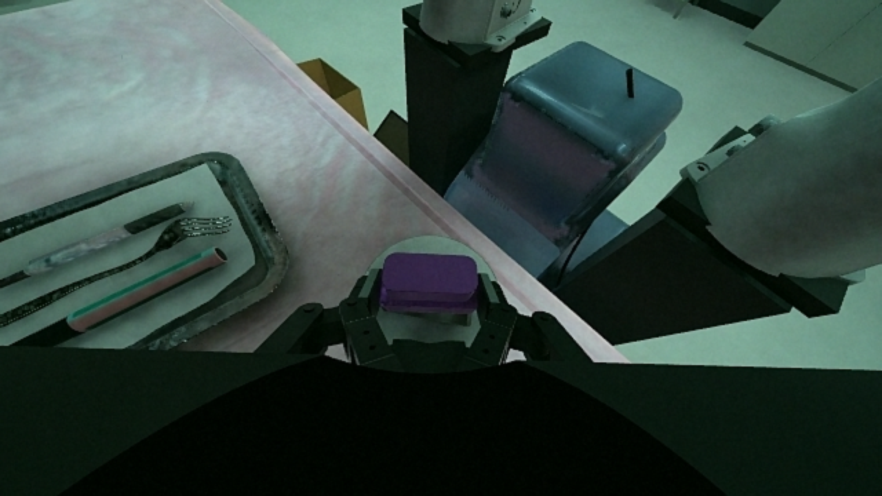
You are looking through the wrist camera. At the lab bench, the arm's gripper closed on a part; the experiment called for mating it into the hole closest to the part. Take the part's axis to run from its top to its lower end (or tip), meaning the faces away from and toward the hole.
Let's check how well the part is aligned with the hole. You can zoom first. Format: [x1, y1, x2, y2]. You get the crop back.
[350, 180, 540, 370]
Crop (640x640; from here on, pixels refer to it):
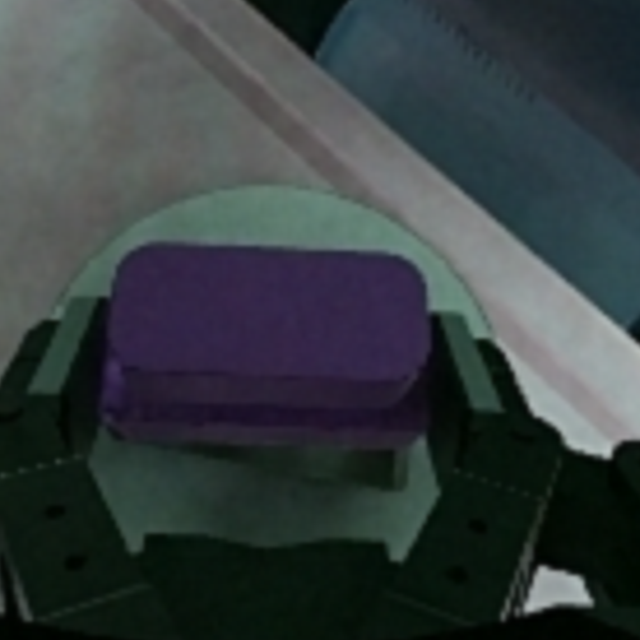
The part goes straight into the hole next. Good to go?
No. Twist the part 8° clockwise, as seen from its top. Shift the part 2.0 mm right and 1.7 mm closer to the camera. Then slide it straight in.
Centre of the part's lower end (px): (265, 371)
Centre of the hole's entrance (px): (272, 393)
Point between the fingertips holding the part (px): (267, 348)
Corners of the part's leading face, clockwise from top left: (125, 296), (409, 308), (414, 450), (108, 439)
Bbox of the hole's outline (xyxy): [111, 301, 421, 493]
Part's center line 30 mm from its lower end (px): (270, 325)
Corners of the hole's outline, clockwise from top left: (148, 301), (421, 351), (406, 493), (111, 439)
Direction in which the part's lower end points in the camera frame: [-0.07, 0.43, 0.90]
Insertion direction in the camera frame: [-0.07, 0.46, 0.89]
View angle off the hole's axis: 17°
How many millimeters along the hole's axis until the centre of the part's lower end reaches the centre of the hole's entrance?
Unclear from this far: about 4 to 25 mm. A closer look would settle it.
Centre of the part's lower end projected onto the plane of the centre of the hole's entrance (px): (264, 385)
